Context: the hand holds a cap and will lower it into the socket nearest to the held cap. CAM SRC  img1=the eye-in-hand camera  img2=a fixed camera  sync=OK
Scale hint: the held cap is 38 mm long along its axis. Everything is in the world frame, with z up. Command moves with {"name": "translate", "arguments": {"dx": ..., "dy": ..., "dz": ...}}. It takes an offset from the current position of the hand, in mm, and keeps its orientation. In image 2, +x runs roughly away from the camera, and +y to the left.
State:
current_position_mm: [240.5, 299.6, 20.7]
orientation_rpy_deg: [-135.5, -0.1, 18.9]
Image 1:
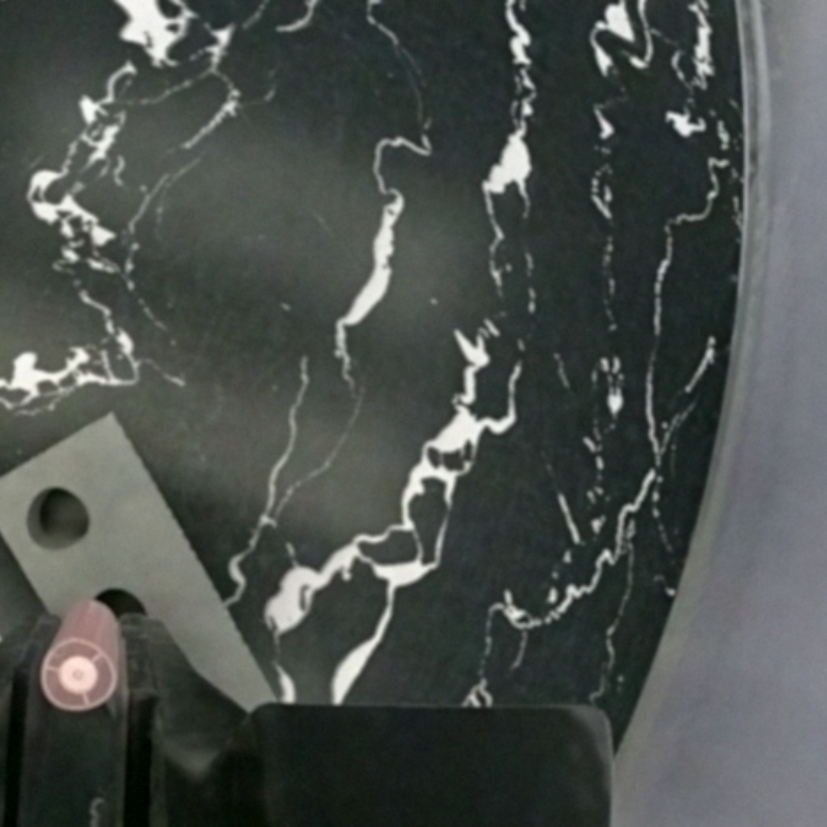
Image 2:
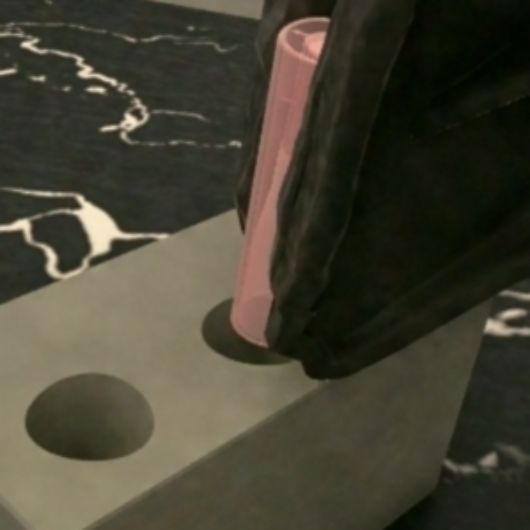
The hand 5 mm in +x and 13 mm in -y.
{"name": "translate", "arguments": {"dx": 5.0, "dy": -13.0, "dz": 0.0}}
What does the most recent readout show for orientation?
[-135.5, -0.1, 18.9]
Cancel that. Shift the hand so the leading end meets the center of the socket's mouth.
{"name": "translate", "arguments": {"dx": 5.2, "dy": 2.4, "dz": -6.3}}
